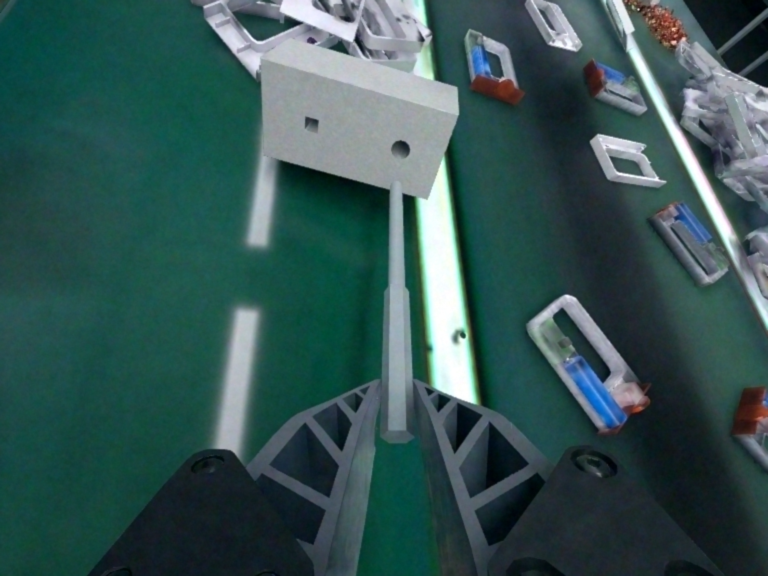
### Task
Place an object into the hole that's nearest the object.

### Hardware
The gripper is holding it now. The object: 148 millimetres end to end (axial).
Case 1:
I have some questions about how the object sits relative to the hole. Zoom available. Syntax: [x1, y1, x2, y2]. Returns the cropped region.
[340, 130, 450, 240]
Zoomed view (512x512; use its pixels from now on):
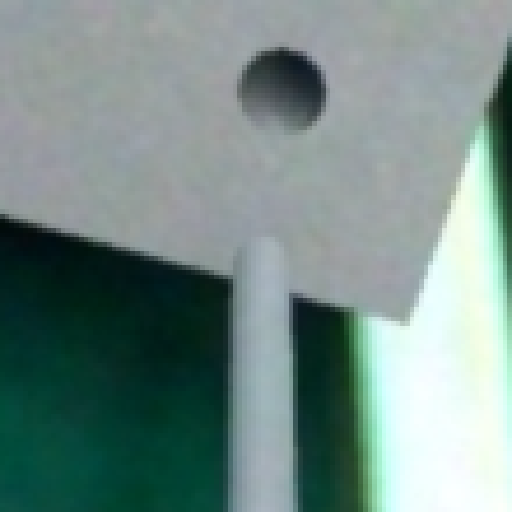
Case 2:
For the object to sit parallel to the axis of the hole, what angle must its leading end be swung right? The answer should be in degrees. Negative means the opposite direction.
6
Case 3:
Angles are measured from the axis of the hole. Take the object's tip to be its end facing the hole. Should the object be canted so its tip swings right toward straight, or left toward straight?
Right
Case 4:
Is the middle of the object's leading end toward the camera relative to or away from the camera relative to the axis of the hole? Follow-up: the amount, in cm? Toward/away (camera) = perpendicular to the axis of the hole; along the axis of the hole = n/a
Away, 0.89 cm
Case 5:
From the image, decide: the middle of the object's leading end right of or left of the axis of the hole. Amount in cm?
Right, 0.19 cm
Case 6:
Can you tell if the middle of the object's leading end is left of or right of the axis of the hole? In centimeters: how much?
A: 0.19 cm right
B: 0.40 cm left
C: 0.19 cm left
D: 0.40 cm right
A
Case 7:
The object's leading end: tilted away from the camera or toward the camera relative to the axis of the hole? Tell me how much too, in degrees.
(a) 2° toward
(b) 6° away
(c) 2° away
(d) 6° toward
c
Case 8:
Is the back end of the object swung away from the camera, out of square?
No
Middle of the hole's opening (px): (282, 92)
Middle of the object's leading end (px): (260, 262)
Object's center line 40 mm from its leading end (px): (261, 439)
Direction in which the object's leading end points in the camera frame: [0.02, -0.70, 0.72]
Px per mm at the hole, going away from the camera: 7.2
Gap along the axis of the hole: 2.94 cm
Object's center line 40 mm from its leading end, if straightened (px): (221, 444)
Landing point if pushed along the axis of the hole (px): (282, 157)
